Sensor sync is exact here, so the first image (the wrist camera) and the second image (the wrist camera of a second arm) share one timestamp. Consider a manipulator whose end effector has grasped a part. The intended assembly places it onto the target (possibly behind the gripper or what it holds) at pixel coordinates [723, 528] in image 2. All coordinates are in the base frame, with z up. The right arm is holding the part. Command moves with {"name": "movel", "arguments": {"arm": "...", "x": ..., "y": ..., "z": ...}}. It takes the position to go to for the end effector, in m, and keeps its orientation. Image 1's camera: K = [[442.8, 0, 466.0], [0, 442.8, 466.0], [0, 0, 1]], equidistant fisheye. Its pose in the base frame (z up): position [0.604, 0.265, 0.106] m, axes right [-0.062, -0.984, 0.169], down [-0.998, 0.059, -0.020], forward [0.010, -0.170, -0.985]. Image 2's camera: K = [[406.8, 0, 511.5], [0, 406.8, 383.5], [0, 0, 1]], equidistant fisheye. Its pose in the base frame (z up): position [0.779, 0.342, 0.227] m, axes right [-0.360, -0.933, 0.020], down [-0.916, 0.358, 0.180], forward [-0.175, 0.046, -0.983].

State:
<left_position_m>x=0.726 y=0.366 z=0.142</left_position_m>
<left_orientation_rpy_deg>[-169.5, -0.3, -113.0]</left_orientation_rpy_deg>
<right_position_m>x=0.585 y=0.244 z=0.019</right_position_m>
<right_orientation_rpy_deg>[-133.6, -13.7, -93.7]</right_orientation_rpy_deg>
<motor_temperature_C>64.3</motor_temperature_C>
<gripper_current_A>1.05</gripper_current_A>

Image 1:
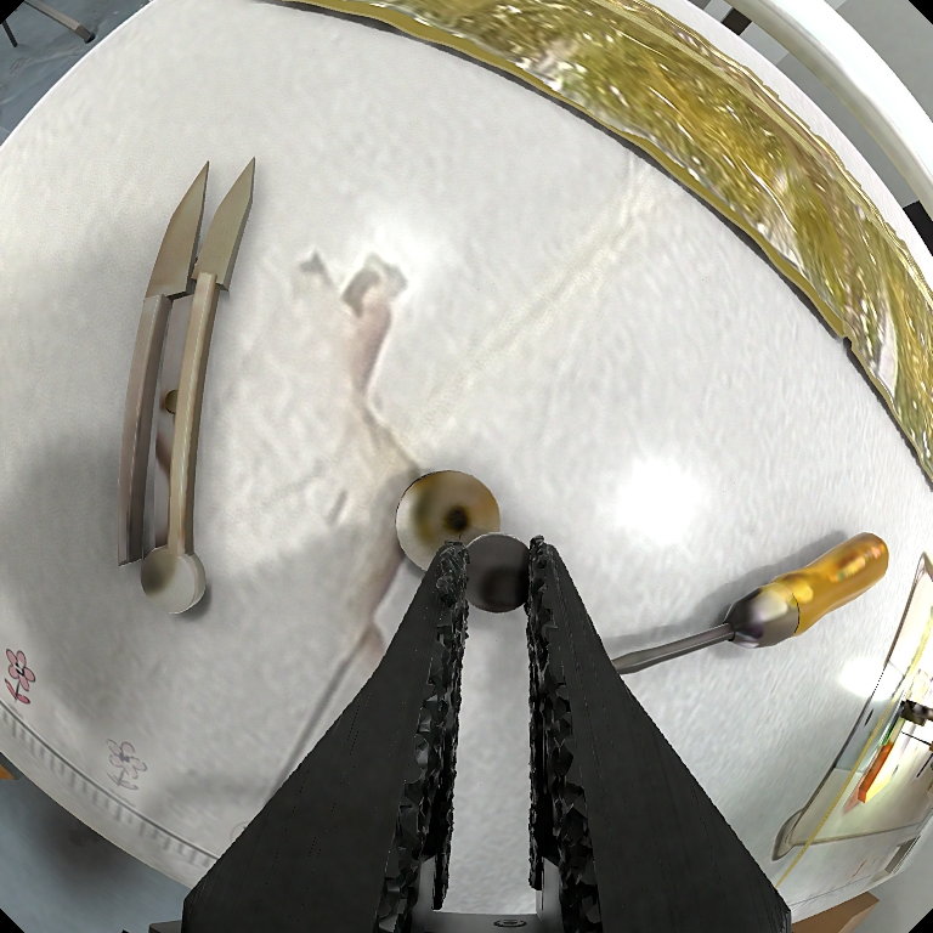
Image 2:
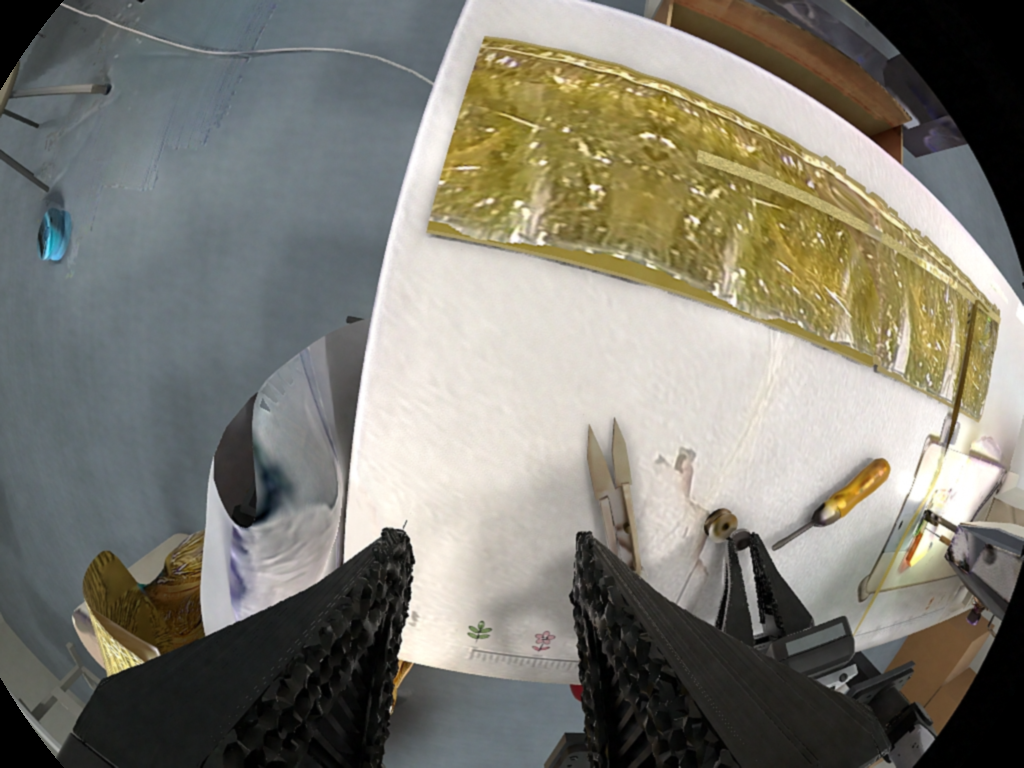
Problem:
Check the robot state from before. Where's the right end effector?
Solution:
x=0.585 y=0.244 z=0.019
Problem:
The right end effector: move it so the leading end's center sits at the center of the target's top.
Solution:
{"name": "movel", "arguments": {"arm": "right", "x": 0.595, "y": 0.253, "z": 0.013}}
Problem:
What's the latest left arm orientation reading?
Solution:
[-169.5, -0.3, -113.0]
